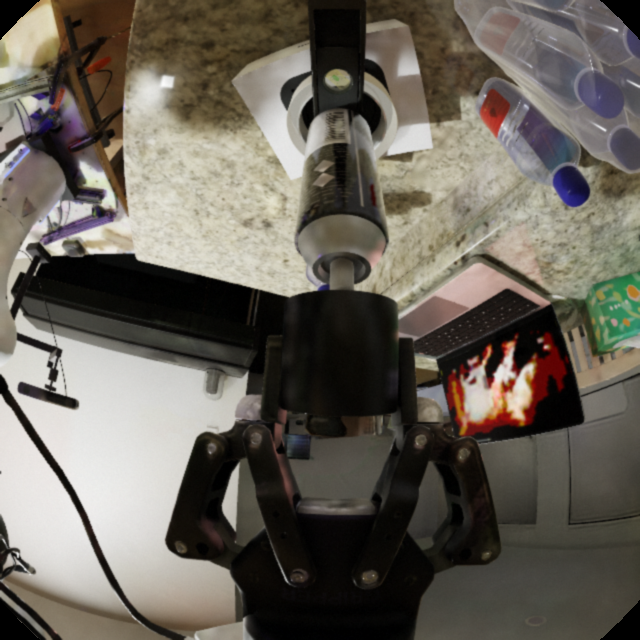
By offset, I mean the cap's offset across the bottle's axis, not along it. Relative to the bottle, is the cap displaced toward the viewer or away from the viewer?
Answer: Toward the viewer
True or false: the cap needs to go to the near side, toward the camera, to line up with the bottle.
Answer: False
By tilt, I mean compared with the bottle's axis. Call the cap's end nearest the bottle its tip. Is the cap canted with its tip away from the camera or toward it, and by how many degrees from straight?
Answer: Tip toward the camera, 14°
